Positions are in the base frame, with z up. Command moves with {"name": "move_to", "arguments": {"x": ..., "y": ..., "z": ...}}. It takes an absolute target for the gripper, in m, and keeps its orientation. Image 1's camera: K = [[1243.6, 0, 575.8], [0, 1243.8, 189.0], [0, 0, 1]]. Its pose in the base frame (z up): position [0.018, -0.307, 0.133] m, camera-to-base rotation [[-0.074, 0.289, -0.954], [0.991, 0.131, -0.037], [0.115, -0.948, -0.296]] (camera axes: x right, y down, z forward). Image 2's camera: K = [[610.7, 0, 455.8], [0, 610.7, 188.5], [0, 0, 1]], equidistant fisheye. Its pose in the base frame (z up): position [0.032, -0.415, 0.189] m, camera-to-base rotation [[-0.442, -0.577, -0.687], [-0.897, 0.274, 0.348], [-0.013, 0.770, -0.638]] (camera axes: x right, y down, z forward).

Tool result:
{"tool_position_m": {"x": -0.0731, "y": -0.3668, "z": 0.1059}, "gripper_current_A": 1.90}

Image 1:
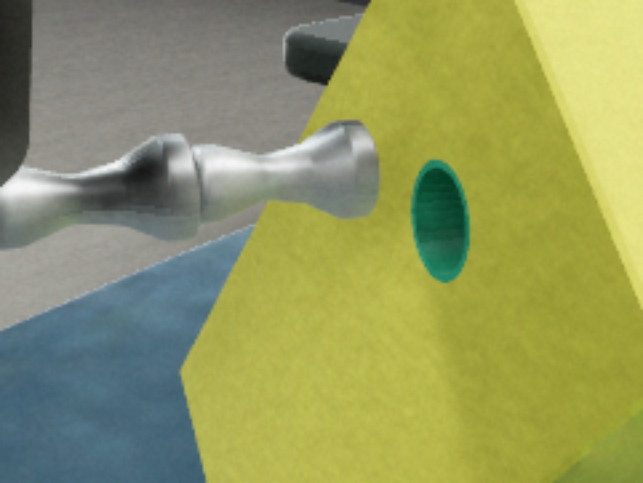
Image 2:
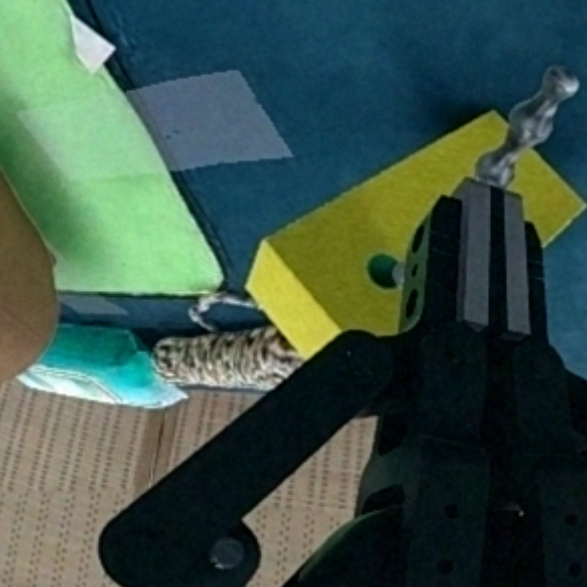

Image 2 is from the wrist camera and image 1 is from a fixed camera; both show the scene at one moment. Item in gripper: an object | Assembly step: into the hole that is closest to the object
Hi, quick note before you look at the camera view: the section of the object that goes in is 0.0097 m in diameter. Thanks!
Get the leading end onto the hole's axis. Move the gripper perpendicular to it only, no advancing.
{"name": "move_to", "arguments": {"x": -0.0694, "y": -0.3639, "z": 0.1013}}
